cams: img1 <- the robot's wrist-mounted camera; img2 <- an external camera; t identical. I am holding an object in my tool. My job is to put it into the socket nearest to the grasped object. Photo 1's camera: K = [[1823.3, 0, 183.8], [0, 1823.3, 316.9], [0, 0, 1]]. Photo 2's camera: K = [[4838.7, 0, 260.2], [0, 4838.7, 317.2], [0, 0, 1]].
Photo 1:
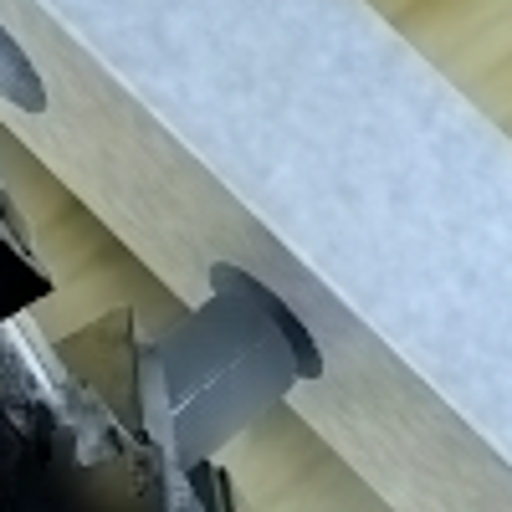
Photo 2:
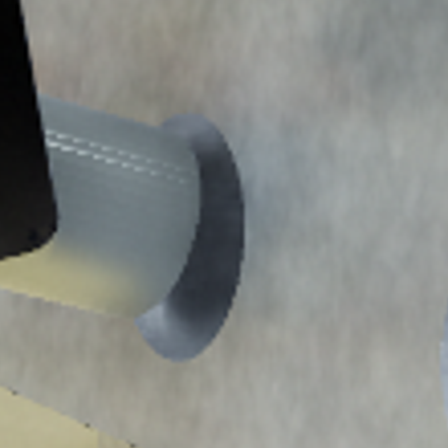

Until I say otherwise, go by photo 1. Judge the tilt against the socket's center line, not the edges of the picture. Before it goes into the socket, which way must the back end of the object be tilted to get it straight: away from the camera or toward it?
The back end must be tilted 10° away from the camera.
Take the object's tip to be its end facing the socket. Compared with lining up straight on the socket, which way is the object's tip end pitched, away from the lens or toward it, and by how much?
Away from the lens, 10°
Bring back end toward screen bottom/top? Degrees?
Toward screen bottom, 5°
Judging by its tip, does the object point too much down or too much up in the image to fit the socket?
down
